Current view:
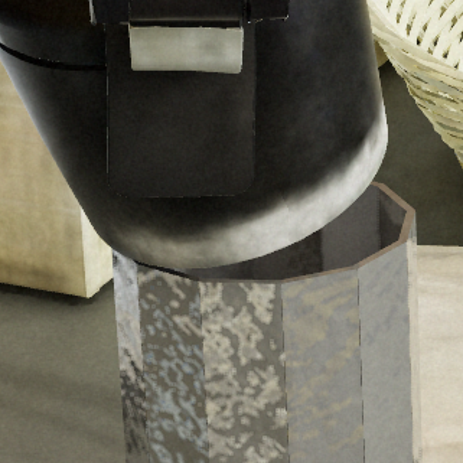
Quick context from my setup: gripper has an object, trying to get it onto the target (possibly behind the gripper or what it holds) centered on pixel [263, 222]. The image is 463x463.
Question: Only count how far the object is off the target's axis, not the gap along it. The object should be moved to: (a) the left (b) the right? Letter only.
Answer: b
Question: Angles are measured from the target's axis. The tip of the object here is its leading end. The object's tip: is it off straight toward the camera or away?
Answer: Away, by 13.1°.
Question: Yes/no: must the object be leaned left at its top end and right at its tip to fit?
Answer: no
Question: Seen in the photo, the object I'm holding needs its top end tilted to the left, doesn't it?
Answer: No
